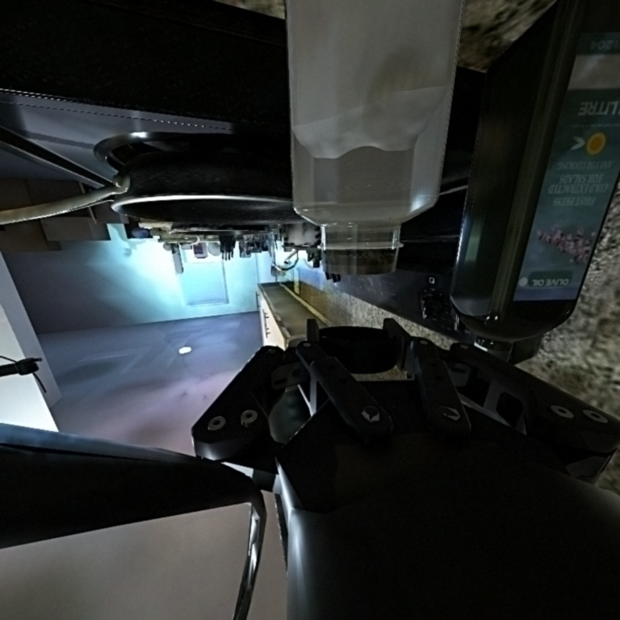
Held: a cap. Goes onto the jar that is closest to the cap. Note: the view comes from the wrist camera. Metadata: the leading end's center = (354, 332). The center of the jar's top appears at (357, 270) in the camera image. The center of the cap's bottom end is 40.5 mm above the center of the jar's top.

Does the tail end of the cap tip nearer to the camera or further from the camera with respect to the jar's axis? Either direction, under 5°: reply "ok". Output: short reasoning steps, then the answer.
Leading end at (354, 332)
10 mm back along its center line: (354, 346)
If it were straight, that would be at (353, 345)
The difference has a component of 1.3 px nearer to the camera
At about 0.64 px/mm, that's 1.3 / 0.64 = 2.0 mm
Its tail end leans asin(2.0 / 10) = 12° that way, so its leading end points further from the camera
Answer: nearer
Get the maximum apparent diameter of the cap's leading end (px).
83 px
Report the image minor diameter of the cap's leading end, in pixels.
15 px
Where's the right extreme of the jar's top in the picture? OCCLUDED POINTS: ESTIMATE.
(395, 270)
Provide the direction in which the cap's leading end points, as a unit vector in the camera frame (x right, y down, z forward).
[0.00, -1.00, -0.09]
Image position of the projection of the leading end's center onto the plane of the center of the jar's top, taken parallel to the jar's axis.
(356, 273)
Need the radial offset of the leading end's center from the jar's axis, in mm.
15.2 mm
